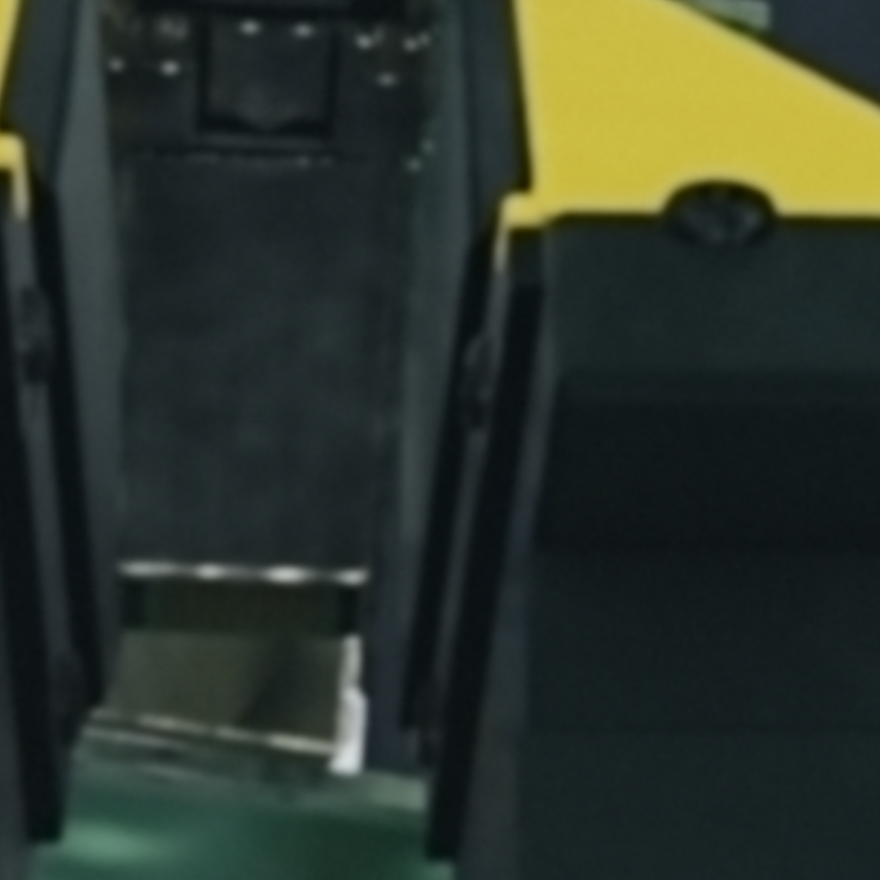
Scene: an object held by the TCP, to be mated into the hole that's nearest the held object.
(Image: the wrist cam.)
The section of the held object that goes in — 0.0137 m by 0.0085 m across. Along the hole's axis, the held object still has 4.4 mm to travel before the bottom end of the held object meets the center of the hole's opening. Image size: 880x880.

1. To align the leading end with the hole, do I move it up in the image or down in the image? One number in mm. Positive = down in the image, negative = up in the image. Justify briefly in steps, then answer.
Leading end at [240, 634], hole at [212, 637]
Gap along the axis ≈ 4.4 mm
Pushed straight in, it lands at [216, 666]
Its miss has a component of 27.9 px down in the image
Scale that way ≈ 18.51 px/mm
Offset = 27.9 / 18.51 = 1.5 mm
Final answer: -1.5
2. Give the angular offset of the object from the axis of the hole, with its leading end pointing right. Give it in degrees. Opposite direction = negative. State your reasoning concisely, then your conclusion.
Leading end at [240, 634]
30 mm back along its center line: [260, 234]
If it were straight, that would be at [420, 389]
The difference has a component of 160.0 px left
At about 21.91 px/mm, that's 160.0 / 21.91 = 7.3 mm
Its top leans asin(7.3 / 30) = 14° that way, so its leading end points right
Final answer: 14
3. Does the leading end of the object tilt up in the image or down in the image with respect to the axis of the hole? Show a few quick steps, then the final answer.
Leading end at [240, 634]
30 mm back along its center line: [260, 234]
If it were straight, that would be at [420, 389]
The difference has a component of 144.5 px up in the image
At about 20.07 px/mm, that's 144.5 / 20.07 = 7.2 mm
Its top leans asin(7.2 / 30) = 14° that way, so its leading end points down in the image
Final answer: down
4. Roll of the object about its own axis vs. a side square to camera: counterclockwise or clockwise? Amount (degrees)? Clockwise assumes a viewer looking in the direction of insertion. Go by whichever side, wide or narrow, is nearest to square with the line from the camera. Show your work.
Across its leading end, its midline runs from [101, 629] to [378, 640]
Square to the camera, that would run from [101, 630] to [378, 639]
So it's rolled about 0°
Final answer: 0°
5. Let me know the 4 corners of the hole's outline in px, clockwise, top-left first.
[85, 527], [351, 571], [338, 748], [66, 707]
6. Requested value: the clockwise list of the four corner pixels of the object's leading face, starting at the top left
[107, 561], [380, 572], [375, 709], [94, 699]
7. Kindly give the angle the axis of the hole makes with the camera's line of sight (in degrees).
26°
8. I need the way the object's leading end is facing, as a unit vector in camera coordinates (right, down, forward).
[-0.12, 0.71, 0.70]
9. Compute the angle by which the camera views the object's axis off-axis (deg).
36°
